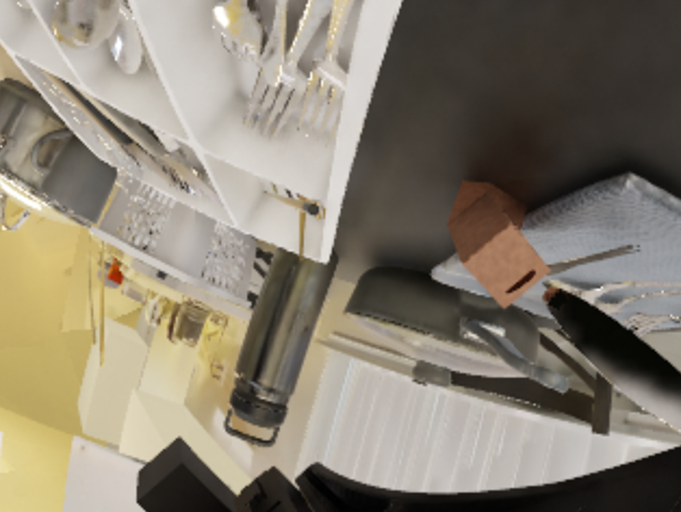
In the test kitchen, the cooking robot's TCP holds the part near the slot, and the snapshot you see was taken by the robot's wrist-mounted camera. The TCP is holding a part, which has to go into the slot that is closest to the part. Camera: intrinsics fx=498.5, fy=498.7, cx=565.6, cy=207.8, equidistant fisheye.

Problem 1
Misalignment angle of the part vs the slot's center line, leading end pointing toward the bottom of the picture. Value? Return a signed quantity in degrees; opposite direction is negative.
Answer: 4
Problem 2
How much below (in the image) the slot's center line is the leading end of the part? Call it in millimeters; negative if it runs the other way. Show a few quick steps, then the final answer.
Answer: Leading end at [546, 290], slot at [521, 283]
Gap along the axis ≈ 30.1 mm
Pushed straight in, it lands at [527, 264]
Its miss has a component of 17.5 px toward the top of the picture
Scale that way ≈ 1.84 px/mm
Offset = 17.5 / 1.84 = 9.5 mm
Final answer: -9.5
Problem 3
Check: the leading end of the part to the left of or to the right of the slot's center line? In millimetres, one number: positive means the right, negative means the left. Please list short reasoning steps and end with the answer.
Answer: Leading end at [546, 290], slot at [521, 283]
Gap along the axis ≈ 30.1 mm
Pushed straight in, it lands at [527, 264]
Its miss has a component of 7.3 px to the right
Scale that way ≈ 1.97 px/mm
Offset = 7.3 / 1.97 = 3.7 mm
Final answer: 3.7
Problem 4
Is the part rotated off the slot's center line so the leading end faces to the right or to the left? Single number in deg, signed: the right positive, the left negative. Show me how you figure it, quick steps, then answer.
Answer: Leading end at [546, 290]
50 mm back along its center line: [602, 338]
If it were straight, that would be at [589, 350]
The difference has a component of 13.9 px to the right
At about 2.67 px/mm, that's 13.9 / 2.67 = 5.2 mm
Its back end leans asin(5.2 / 50) = 6° that way, so its leading end points to the left
Final answer: -6
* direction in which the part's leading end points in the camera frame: [-0.43, -0.20, 0.88]
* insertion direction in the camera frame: [-0.34, -0.28, 0.90]
